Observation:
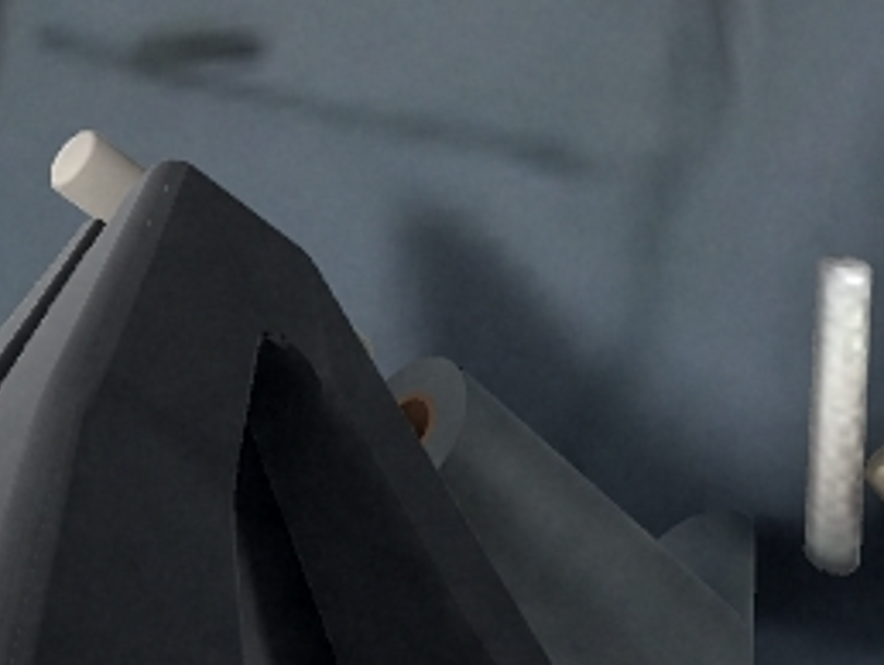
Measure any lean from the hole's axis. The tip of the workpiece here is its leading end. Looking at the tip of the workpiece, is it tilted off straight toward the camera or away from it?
Away

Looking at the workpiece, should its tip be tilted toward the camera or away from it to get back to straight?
toward

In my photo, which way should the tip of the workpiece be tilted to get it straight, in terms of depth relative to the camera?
Toward the camera

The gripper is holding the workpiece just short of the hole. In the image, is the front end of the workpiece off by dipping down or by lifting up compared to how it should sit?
up

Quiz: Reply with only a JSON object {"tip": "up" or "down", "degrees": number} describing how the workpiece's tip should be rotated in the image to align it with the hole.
{"tip": "down", "degrees": 3}

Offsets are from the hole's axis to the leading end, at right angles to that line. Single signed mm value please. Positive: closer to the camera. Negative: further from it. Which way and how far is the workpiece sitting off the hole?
9.4
